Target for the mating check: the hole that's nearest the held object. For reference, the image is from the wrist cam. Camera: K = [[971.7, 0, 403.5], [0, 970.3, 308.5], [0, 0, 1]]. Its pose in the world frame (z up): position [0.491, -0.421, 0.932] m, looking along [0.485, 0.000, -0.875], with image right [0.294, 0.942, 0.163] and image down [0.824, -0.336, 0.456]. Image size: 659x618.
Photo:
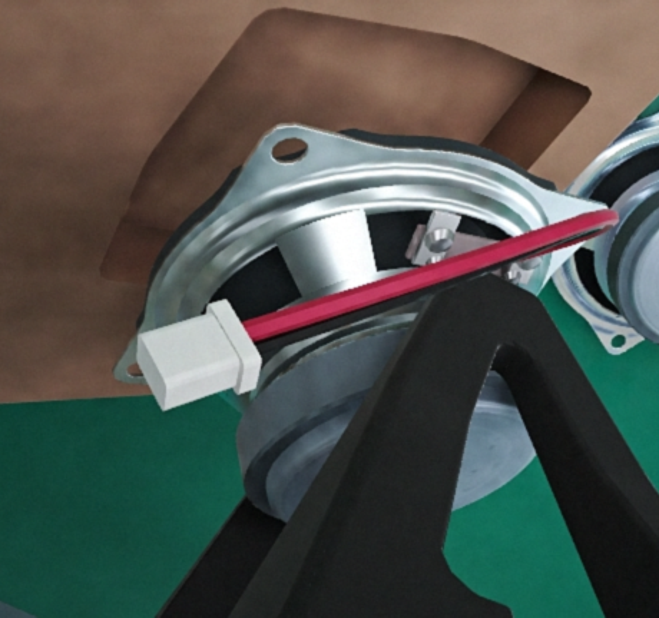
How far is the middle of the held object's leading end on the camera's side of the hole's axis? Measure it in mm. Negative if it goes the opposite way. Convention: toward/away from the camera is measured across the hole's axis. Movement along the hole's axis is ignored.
-0.9
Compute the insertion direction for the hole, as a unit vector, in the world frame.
[-0.58, 0.00, -0.81]
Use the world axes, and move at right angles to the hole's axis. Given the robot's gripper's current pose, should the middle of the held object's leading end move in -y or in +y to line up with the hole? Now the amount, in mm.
+y, 3.5 mm
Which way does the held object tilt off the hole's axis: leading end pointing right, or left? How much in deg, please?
right, 2 degrees
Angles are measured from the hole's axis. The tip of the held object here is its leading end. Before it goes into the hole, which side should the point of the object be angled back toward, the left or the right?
It should be angled back toward the left.
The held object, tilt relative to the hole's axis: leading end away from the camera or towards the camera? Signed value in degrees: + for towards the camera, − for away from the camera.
-6
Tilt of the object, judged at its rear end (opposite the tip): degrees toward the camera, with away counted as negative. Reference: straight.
6°
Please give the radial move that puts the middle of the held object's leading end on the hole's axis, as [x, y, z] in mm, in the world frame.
[-0.7, 3.5, 0.5]
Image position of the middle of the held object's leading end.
(355, 280)
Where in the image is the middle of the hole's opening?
(344, 185)
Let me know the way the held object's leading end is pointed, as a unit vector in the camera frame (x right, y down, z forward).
[-0.25, -0.82, 0.52]
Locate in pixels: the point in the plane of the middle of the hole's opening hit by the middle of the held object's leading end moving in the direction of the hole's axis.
(326, 194)
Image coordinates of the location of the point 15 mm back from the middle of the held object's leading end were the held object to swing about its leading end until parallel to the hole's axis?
(382, 360)
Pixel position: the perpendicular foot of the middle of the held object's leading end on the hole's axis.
(374, 270)
